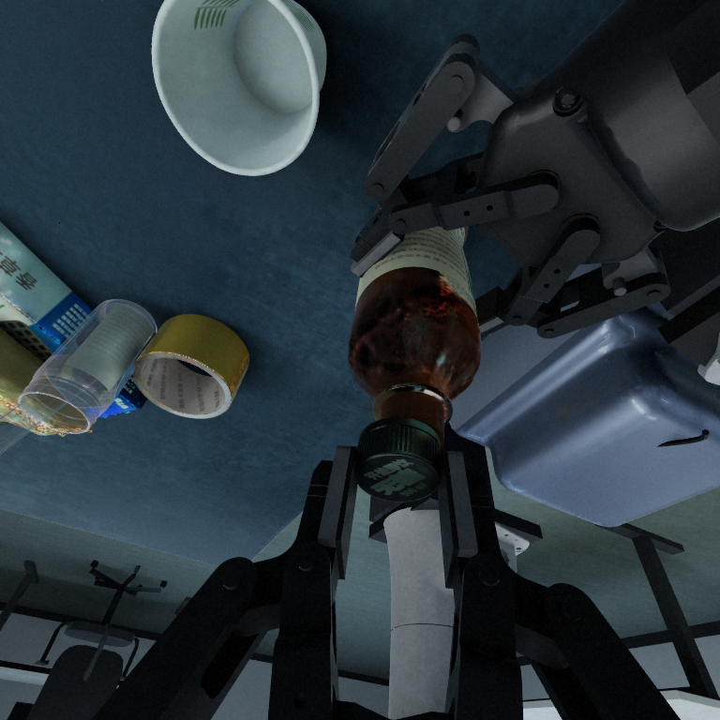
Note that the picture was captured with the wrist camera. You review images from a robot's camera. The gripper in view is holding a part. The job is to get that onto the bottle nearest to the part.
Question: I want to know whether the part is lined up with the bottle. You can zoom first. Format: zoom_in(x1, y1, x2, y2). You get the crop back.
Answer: zoom_in(340, 370, 510, 540)
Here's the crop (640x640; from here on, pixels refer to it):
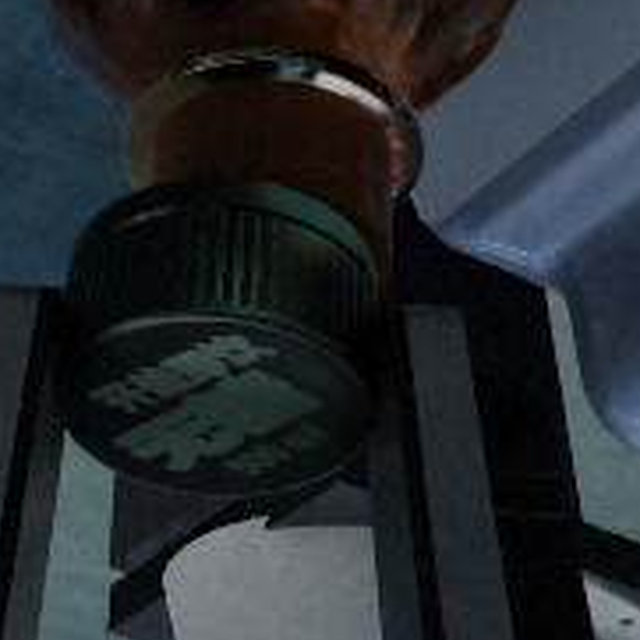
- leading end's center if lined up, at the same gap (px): (267, 291)
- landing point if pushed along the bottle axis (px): (221, 251)
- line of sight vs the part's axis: 52°
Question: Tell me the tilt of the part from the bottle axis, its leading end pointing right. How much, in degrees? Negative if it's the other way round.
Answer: 0
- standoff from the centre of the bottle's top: 3.2 mm
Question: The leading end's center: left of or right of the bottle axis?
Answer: left
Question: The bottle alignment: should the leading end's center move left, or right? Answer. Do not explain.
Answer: right
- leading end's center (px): (220, 278)
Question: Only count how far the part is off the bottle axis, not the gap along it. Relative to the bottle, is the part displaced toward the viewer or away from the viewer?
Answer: Toward the viewer
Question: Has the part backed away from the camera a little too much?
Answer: No
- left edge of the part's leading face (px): (68, 273)
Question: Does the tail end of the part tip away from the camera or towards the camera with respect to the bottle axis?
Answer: towards
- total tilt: 4°
